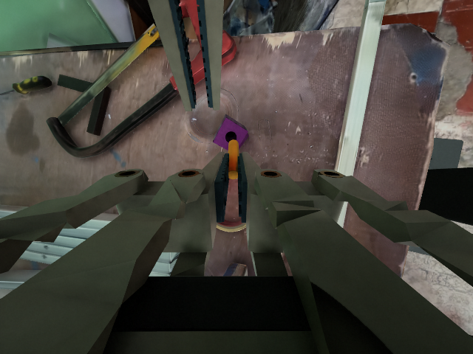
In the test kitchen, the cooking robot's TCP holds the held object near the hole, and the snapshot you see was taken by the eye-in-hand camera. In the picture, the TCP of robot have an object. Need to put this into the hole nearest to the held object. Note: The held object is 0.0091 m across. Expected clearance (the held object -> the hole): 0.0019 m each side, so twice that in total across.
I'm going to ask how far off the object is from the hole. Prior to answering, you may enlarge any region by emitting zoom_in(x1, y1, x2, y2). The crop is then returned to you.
zoom_in(170, 70, 270, 170)
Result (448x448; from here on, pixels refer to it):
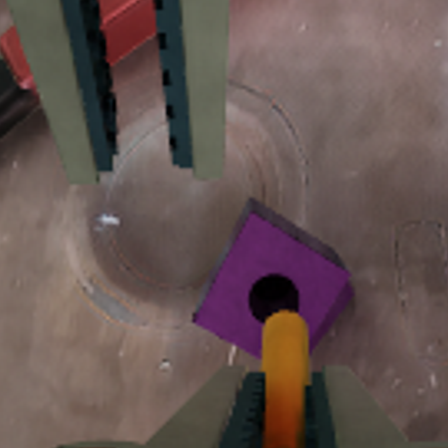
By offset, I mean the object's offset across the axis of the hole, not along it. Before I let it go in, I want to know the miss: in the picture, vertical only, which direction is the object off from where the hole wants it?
Up
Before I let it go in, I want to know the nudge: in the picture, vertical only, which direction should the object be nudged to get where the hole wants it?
Down
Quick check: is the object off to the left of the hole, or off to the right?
It's off to the right.
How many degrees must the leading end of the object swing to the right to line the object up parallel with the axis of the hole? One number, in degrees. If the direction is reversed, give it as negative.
-4
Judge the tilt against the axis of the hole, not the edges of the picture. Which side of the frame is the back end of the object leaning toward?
Left
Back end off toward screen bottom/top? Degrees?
Toward screen bottom, 15°
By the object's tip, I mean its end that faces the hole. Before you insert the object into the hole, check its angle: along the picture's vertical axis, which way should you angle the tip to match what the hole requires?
Down
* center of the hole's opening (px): (274, 300)
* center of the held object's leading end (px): (285, 324)
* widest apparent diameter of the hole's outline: 52 px
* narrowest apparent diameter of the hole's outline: 52 px
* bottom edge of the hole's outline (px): (274, 326)
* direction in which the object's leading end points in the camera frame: [-0.01, -0.70, 0.71]
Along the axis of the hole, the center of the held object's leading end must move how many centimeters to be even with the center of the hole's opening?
Can't tell exactly from nearly end-on: probably 2.50 to 4.20 cm. A side view would settle it.
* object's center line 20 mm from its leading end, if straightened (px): (291, 355)
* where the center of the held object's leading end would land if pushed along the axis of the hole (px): (279, 292)
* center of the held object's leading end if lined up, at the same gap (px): (279, 334)
